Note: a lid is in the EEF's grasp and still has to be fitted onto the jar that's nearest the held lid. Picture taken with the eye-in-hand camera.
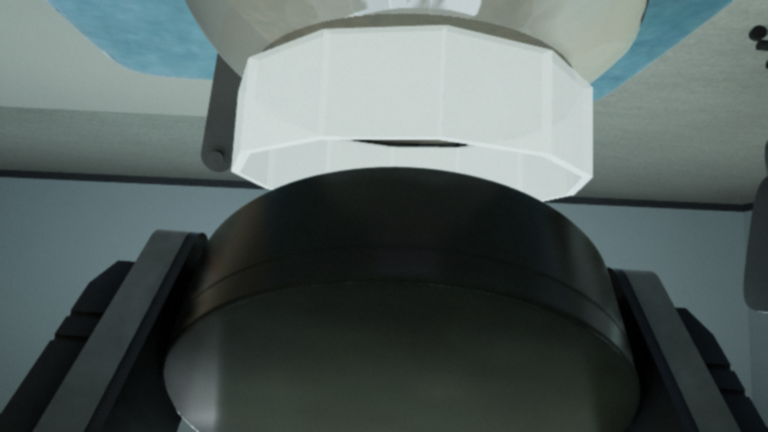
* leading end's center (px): (399, 316)
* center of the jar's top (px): (407, 184)
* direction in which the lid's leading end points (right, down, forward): [0.05, -0.72, 0.69]
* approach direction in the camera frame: [0.04, -0.99, 0.13]
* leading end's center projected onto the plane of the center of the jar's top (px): (404, 184)
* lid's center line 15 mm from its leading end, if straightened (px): (396, 411)
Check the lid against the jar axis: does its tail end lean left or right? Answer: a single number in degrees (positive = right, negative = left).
0
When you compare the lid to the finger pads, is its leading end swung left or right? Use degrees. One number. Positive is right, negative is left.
0
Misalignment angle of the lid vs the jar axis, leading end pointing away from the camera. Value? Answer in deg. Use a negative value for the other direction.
36
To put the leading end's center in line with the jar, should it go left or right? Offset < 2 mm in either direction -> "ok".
ok
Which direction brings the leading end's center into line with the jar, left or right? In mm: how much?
right, 0.4 mm
